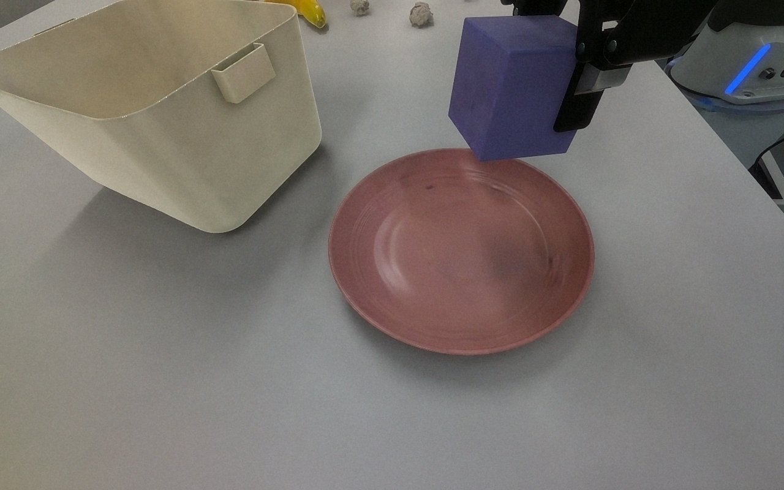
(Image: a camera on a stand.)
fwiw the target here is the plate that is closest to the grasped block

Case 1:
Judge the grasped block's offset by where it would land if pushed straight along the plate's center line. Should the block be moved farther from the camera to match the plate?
No
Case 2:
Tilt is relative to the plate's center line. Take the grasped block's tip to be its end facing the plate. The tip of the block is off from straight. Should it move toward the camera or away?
away
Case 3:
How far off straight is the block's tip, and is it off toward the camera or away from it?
7°, toward the camera
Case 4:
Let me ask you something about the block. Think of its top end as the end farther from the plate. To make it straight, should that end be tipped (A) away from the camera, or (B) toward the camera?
B
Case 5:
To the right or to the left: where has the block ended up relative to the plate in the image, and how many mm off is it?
To the right, 25 mm
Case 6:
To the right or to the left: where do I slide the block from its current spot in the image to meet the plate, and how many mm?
To the left, 25 mm
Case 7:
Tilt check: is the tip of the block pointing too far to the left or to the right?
left
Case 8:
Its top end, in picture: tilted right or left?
right
